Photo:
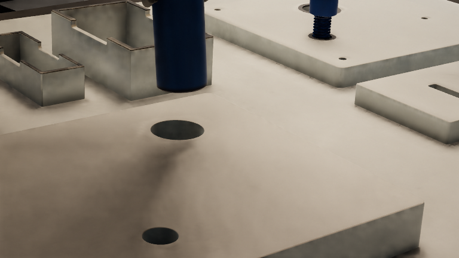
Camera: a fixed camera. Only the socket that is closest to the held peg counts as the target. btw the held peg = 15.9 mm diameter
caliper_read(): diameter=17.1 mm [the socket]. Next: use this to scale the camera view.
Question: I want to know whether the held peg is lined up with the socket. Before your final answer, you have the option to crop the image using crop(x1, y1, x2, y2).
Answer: crop(90, 0, 310, 220)
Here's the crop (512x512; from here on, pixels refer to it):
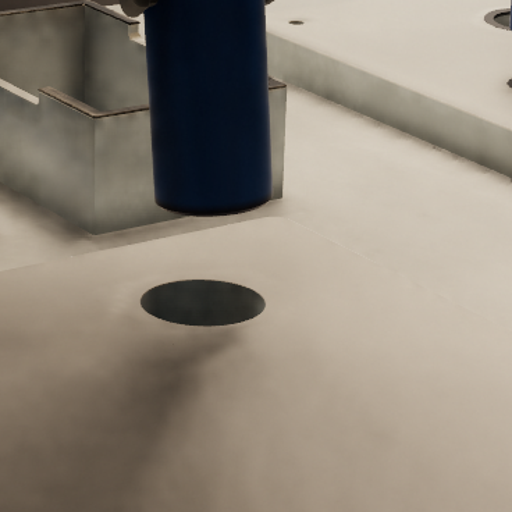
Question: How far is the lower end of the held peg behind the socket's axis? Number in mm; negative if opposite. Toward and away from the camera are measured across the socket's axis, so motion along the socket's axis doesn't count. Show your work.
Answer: Leading end at (214, 200), socket at (203, 301)
Gap along the axis ≈ 16.6 mm
Pushed straight in, it lands at (210, 315)
Its miss has a component of 13.8 px toward the viewer
Scale that way ≈ 2.71 px/mm
Offset = 13.8 / 2.71 = 5.1 mm
=> -5.1
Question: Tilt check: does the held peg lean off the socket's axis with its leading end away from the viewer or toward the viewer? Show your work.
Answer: If it were straight, the held peg would be seen about 71° from end-on
It's seen about 74° from end-on
Its upper end leans 74 - 71 = 3° away from the viewer, so its leading end points toward the viewer
=> toward
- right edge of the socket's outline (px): (265, 303)
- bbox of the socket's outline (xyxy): [140, 279, 264, 325]
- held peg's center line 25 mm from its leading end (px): (204, 16)
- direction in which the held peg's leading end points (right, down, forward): [0.03, 0.95, 0.32]
